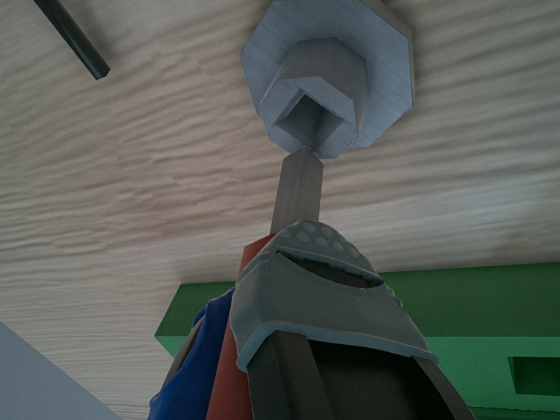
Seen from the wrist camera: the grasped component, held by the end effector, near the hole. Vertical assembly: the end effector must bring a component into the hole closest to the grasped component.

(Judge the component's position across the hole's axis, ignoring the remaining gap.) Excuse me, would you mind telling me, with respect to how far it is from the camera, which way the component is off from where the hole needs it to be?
Too far from the camera
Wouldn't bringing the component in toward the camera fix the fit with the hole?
Yes
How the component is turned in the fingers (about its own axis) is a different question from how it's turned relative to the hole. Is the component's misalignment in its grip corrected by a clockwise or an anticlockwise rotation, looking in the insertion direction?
Anticlockwise
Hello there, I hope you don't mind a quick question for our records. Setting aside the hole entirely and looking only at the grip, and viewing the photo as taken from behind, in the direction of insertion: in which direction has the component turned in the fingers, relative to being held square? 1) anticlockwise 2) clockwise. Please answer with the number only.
2
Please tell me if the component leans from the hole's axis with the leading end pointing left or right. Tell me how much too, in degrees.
Left, 8.3 degrees
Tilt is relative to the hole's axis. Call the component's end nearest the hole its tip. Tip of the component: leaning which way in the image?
Left
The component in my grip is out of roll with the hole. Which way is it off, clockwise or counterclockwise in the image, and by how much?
Clockwise, by 19.1°.
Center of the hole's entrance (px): (308,121)
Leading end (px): (304,157)
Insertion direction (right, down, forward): [0.26, -0.68, 0.68]
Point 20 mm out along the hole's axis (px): (287,172)
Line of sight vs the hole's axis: 36.4 degrees
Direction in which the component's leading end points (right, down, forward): [0.12, -0.71, 0.69]
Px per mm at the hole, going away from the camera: 3.3
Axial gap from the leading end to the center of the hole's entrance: 0.33 cm
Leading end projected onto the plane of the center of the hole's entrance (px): (306,149)
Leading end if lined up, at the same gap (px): (305,128)
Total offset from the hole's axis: 0.89 cm
